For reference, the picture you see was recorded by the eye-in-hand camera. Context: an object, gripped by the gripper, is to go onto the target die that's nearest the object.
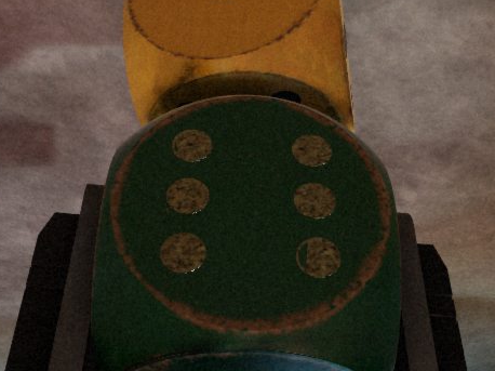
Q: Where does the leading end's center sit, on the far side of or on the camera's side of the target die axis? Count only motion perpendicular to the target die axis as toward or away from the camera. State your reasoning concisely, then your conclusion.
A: Leading end at [246, 166], target die at [247, 132]
Gap along the axis ≈ 12.4 mm
Pushed straight on, it lands at [246, 118]
Its miss has a component of 14.0 px towards the camera
Scale that way ≈ 2.48 px/mm
Offset = 14.0 / 2.48 = 5.6 mm
=> camera's side

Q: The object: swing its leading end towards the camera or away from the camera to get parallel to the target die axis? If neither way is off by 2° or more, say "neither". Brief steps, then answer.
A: Leading end at [246, 166]
30 mm back along its center line: [243, 295]
If it were straight, that would be at [245, 302]
The difference has a component of 5.5 px towards the camera
At about 1.93 px/mm, that's 5.5 / 1.93 = 2.8 mm
Its back end leans asin(2.8 / 30) = 5° that way, so its leading end points away from the camera
=> towards

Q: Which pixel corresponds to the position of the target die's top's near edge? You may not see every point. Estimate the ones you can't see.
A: [247, 67]

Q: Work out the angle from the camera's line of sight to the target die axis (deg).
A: 56°

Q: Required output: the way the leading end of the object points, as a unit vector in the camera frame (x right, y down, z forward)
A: [0.00, -0.75, 0.66]

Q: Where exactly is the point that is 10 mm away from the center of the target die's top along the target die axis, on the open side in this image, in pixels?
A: [246, 169]

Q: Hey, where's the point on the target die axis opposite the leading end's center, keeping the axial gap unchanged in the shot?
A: [246, 179]
